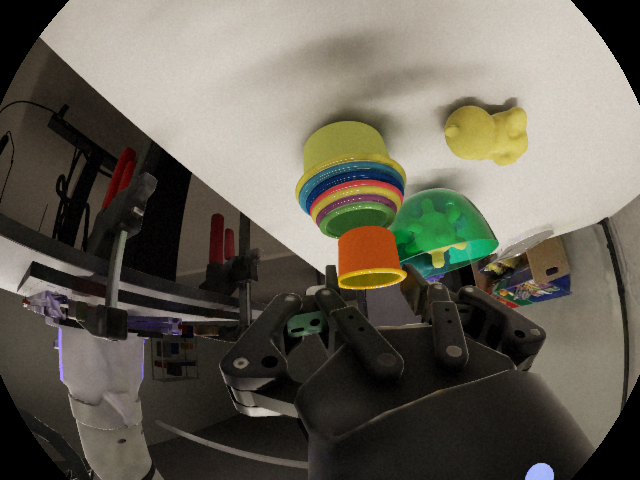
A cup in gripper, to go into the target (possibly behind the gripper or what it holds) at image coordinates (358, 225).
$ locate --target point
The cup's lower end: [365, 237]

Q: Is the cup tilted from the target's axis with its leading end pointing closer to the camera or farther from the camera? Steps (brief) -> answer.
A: If it were straight, the cup would be seen about 69° from end-on
It's seen about 66° from end-on
Its tail end leans 69 - 66 = 3° closer to the camera, so its leading end points farther from the camera
Answer: Farther
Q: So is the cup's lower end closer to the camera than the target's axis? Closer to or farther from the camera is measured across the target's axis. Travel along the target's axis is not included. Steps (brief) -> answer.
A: Leading end at [365, 237], target at [358, 225]
Gap along the axis ≈ 5.8 mm
Pushed straight in, it lands at [364, 229]
Its miss has a component of 5.6 px farther from the camera
Scale that way ≈ 0.55 px/mm
Offset = 5.6 / 0.55 = 10.2 mm
Answer: No
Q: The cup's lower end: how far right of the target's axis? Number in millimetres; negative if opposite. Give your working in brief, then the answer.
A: Leading end at [365, 237], target at [358, 225]
Gap along the axis ≈ 5.8 mm
Pushed straight in, it lands at [364, 229]
Its miss has a component of 5.8 px right
Scale that way ≈ 1.36 px/mm
Offset = 5.8 / 1.36 = 4.3 mm
Answer: +4.3
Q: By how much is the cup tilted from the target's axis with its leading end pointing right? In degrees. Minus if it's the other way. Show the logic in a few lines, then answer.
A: Leading end at [365, 237]
30 mm back along its center line: [369, 276]
If it were straight, that would be at [372, 276]
The difference has a component of 2.6 px left
At about 1.42 px/mm, that's 2.6 / 1.42 = 1.8 mm
Its tail end leans asin(1.8 / 30) = 3° that way, so its leading end points right
Answer: +3
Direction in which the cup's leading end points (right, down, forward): [-0.02, -0.91, 0.40]
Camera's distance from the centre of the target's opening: 17.1 cm
